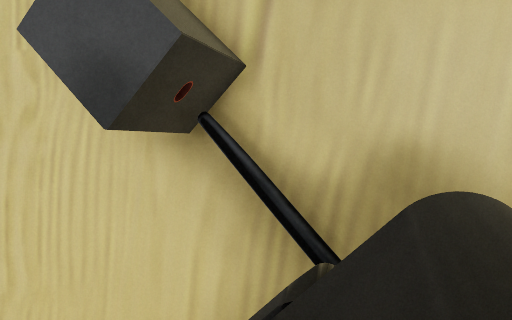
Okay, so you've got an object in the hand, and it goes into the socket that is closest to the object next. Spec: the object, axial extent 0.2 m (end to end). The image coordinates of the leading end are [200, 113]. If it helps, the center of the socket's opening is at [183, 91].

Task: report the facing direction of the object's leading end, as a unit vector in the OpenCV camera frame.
[-0.63, -0.74, 0.22]
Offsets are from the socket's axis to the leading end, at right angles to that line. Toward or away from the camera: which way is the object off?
Away from the camera
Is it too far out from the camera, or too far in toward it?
Too far out from the camera, 7.8 mm.
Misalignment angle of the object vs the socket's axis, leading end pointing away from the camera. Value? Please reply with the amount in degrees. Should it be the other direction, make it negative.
+1
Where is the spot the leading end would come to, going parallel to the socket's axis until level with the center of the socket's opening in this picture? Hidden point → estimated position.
[188, 101]
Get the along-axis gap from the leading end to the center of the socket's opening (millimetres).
5.7 mm
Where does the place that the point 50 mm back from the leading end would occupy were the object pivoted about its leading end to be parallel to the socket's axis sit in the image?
[310, 229]
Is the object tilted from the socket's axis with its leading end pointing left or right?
Right
